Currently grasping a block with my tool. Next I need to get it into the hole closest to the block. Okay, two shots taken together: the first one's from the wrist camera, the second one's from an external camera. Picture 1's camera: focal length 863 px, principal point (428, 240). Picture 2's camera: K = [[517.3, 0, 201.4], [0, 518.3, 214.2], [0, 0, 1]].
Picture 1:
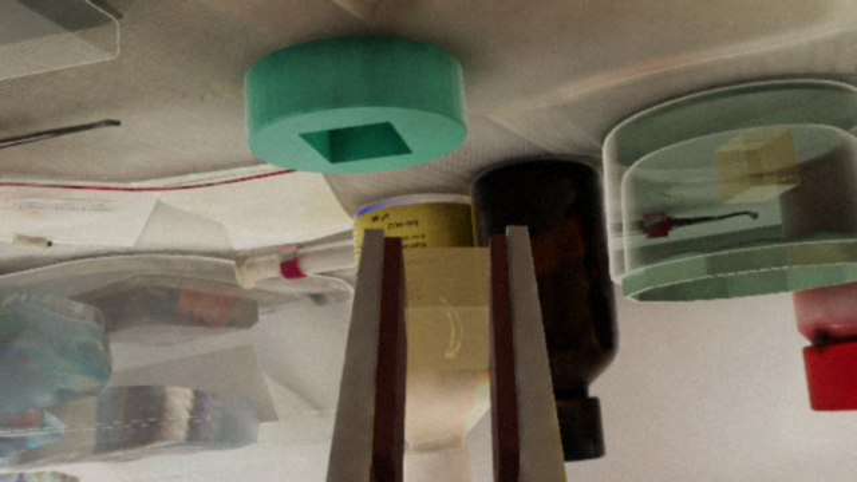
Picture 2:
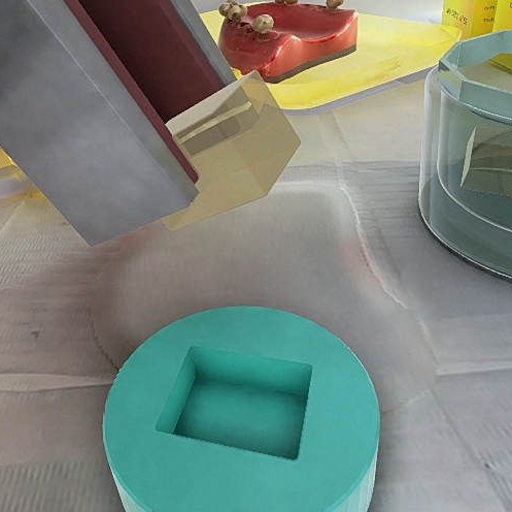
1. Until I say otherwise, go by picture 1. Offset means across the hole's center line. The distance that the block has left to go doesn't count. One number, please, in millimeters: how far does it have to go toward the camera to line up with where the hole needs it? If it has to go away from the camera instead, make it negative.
-5.2 mm
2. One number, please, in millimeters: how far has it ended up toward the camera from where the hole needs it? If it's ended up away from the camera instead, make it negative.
+5.2 mm
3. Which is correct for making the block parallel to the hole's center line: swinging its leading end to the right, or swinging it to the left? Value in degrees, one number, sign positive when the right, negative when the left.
-5
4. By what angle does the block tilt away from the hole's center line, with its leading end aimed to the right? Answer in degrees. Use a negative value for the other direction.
5
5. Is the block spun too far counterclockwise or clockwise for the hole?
Clockwise
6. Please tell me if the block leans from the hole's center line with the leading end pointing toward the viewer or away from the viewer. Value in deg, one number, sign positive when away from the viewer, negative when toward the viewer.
29
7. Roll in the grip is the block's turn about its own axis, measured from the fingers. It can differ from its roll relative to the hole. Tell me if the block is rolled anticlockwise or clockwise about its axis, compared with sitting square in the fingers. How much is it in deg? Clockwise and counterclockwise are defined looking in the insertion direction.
1° clockwise
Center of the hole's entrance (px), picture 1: (358, 144)
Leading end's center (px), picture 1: (446, 280)
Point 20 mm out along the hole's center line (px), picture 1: (364, 238)
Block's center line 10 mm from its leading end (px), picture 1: (447, 322)
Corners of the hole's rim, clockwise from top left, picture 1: (297, 134), (389, 121), (413, 153), (331, 163)
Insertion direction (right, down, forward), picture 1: [-0.08, -0.98, 0.19]
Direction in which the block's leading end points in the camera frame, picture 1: [0.00, -0.76, 0.65]
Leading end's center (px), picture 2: (235, 188)
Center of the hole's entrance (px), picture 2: (237, 396)
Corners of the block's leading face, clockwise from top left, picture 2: (212, 181), (303, 142), (267, 197), (170, 233)
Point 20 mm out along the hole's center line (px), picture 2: (226, 305)
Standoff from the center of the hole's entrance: 30.5 mm
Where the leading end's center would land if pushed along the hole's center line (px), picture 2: (247, 326)
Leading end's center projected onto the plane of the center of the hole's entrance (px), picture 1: (434, 131)
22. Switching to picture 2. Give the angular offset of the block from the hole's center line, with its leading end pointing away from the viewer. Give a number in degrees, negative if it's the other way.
-11
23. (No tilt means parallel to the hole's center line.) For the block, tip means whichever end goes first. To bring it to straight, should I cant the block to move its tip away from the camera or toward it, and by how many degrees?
Tip away from the camera, 11°
